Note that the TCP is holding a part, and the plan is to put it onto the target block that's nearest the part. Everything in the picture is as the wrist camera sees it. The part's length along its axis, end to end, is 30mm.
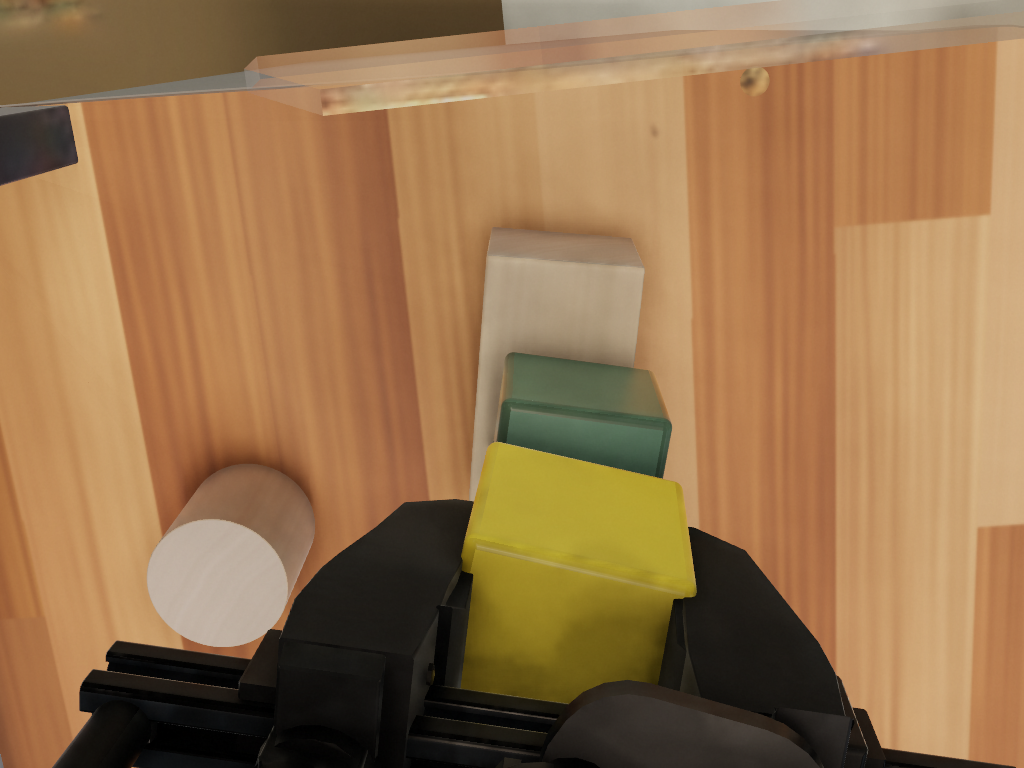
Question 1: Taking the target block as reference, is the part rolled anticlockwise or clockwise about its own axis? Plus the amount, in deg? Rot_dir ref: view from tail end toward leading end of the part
Clockwise, 4°
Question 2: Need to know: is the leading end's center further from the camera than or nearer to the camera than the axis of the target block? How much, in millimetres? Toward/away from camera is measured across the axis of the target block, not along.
0 mm
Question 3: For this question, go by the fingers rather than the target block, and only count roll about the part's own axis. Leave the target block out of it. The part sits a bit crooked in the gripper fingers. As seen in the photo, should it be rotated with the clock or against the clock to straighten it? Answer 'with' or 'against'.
against
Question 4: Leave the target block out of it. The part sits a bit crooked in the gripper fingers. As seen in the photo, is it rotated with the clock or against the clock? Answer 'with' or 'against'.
with
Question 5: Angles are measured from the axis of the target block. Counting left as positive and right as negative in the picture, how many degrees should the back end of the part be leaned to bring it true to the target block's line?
-4°
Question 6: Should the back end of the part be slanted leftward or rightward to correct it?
It should be slanted rightward.
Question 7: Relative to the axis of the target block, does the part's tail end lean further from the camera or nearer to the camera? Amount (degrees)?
Further, 3°
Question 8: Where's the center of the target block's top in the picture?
(575, 492)
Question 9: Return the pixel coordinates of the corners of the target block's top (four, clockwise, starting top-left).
(501, 399), (675, 422), (645, 580), (480, 559)
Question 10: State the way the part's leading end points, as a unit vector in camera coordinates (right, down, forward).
[0.08, -0.34, 0.94]
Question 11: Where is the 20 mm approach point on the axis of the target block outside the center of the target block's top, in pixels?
(580, 544)
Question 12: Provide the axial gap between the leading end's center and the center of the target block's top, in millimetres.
20 mm
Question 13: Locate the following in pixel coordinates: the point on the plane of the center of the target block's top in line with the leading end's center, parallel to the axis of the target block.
(562, 491)
